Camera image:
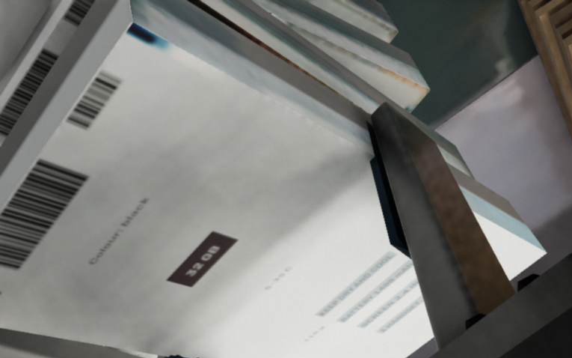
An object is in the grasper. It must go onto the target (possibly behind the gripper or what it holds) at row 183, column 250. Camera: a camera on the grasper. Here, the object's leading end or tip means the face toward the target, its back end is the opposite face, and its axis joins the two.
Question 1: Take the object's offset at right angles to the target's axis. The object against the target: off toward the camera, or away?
toward the camera
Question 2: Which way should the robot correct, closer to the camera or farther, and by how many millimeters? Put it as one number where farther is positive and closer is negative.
+5 mm
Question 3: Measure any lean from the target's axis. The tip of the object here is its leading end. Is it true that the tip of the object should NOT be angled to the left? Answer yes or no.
yes
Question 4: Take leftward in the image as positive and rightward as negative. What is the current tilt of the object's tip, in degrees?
5°
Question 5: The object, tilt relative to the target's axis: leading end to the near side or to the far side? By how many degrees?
1° to the near side
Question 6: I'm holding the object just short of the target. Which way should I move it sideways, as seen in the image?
Left.
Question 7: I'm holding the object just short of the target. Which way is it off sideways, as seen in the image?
Right.
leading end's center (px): (271, 215)
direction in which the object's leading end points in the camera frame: [-0.27, -0.68, 0.68]
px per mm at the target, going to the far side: 2.1
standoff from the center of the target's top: 20 mm
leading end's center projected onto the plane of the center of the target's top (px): (260, 170)
